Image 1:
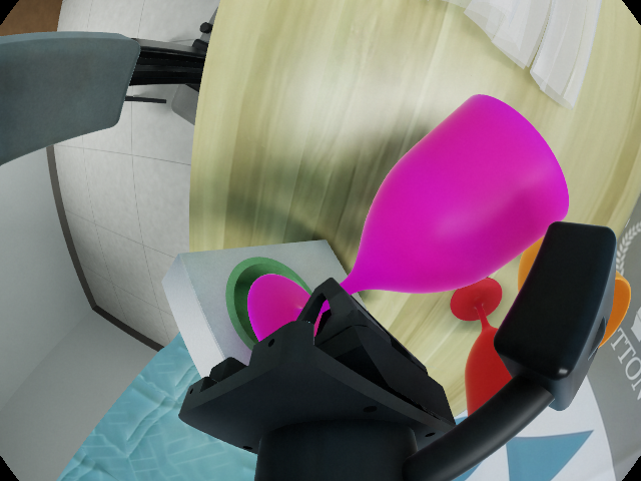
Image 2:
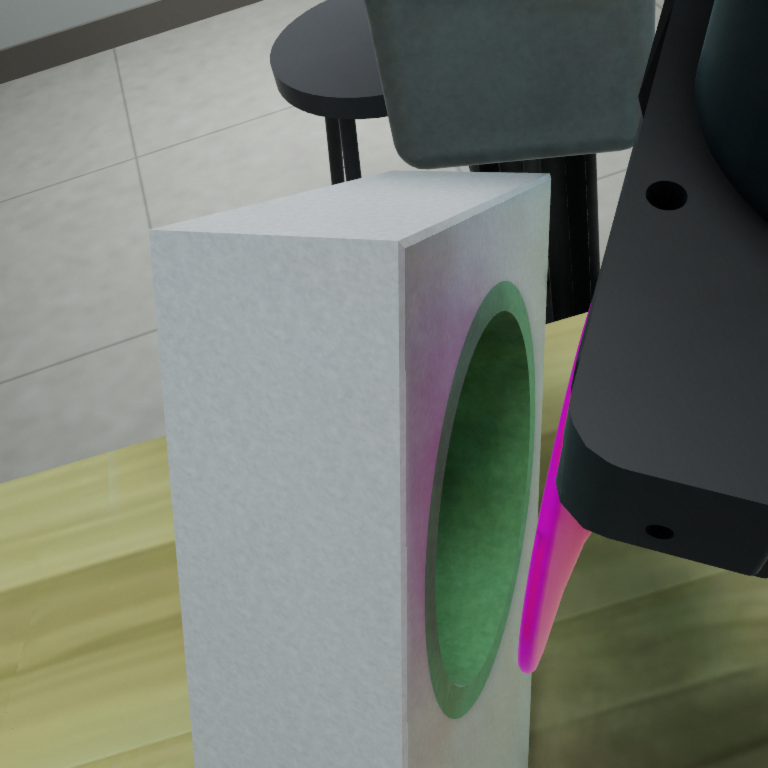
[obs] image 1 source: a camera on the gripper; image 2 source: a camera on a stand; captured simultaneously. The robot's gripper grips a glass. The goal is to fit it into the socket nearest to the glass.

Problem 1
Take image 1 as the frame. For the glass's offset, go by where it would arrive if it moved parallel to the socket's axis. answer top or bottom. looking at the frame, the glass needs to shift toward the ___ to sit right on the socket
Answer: top

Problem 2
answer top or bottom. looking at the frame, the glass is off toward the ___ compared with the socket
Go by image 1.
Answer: bottom

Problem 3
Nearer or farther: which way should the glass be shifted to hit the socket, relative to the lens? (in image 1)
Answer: Farther

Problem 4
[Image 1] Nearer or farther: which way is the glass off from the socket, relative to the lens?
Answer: Nearer

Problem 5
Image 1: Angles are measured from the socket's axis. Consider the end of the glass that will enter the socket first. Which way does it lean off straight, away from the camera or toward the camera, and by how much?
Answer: Toward the camera, 7.0°

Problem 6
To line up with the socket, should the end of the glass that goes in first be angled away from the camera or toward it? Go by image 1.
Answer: away
